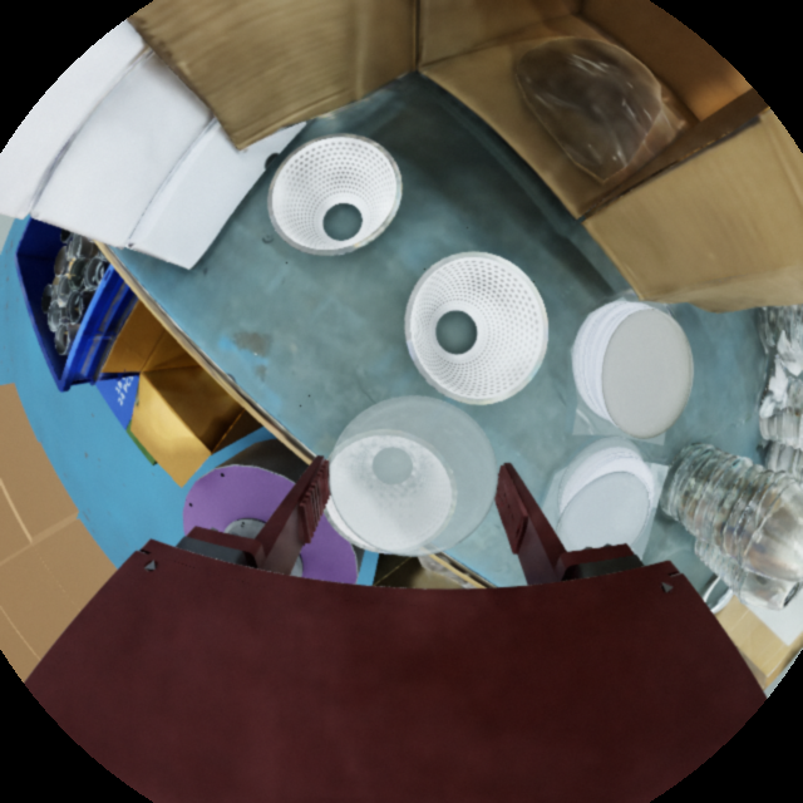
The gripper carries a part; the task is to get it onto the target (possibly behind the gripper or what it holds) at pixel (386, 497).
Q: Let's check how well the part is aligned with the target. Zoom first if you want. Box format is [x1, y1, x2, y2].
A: [120, 280, 510, 670]
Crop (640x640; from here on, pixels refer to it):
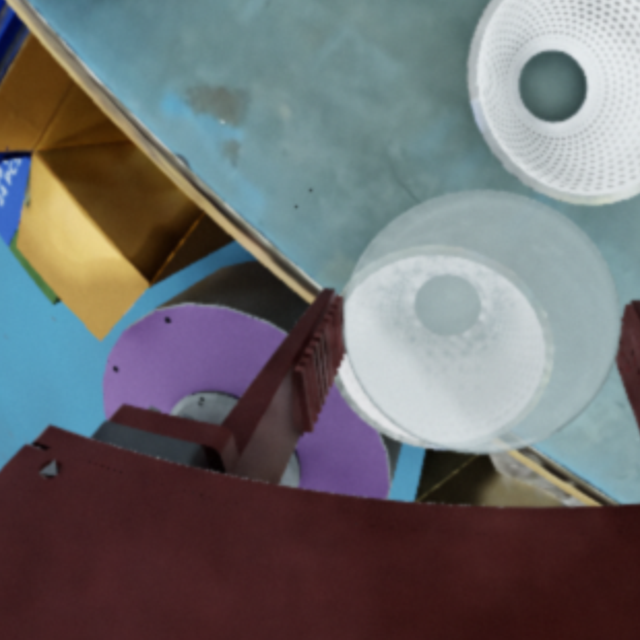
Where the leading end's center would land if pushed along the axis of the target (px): [481, 316]
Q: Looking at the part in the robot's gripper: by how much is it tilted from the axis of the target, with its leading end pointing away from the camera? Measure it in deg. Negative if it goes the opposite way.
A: +6
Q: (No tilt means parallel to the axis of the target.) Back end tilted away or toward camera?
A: toward
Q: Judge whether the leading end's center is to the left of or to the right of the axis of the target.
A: Right
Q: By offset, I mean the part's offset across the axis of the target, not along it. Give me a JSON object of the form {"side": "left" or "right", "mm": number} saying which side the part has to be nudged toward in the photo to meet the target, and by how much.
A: {"side": "left", "mm": 12.8}
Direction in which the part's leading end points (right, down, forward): [0.04, -0.06, 1.00]
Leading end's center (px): [481, 329]
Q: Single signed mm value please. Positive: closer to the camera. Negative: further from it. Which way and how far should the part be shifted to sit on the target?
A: -16.3
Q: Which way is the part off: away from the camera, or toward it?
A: toward
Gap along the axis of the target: 10.8 mm
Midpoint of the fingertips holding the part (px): [481, 329]
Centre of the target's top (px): [437, 357]
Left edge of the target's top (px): [324, 341]
